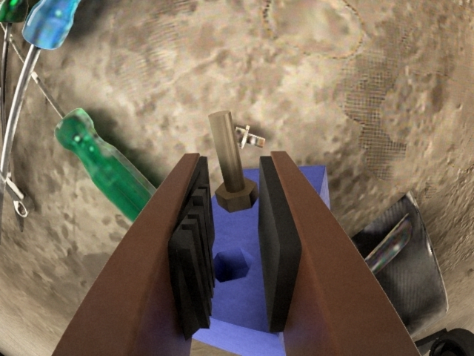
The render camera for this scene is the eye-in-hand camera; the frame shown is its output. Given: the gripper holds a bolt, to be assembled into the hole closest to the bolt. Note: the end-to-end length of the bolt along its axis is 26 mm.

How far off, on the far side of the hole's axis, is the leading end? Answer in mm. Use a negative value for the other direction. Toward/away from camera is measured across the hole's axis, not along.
-5.0
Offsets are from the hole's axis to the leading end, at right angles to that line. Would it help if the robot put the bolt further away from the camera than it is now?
Yes
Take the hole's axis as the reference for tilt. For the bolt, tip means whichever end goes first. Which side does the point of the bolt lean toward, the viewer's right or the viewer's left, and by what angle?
The viewer's left, 5°
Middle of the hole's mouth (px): (230, 264)
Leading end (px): (238, 200)
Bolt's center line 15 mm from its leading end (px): (228, 153)
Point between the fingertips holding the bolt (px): (236, 197)
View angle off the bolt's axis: 58°
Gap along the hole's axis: 28.3 mm
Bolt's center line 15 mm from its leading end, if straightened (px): (223, 154)
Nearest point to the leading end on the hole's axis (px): (203, 204)
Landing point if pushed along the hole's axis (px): (260, 262)
